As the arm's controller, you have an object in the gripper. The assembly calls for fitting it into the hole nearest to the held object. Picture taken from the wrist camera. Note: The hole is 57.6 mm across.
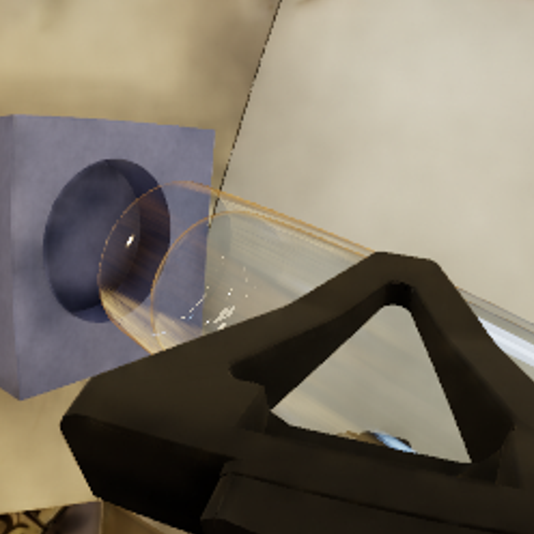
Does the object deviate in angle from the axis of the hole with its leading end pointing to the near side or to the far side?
Far side
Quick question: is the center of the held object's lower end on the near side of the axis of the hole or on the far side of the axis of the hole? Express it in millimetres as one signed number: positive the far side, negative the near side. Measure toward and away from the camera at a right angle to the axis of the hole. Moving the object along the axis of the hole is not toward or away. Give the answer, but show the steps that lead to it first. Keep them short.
Leading end at x=166, y=259, hole at x=112, y=241
Gap along the axis ≈ 21.3 mm
Pushed straight in, it lands at x=124, y=250
Its miss has a component of 13.3 px to the far side
Scale that way ≈ 2.12 px/mm
Offset = 13.3 / 2.12 = 6.3 mm
=> 6.3
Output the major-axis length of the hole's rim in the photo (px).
166
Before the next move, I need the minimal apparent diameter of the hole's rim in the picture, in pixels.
125
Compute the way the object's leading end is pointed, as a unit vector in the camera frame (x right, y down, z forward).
[-0.71, -0.45, 0.55]
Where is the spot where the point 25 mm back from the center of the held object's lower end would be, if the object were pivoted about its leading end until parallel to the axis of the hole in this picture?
x=225, y=273
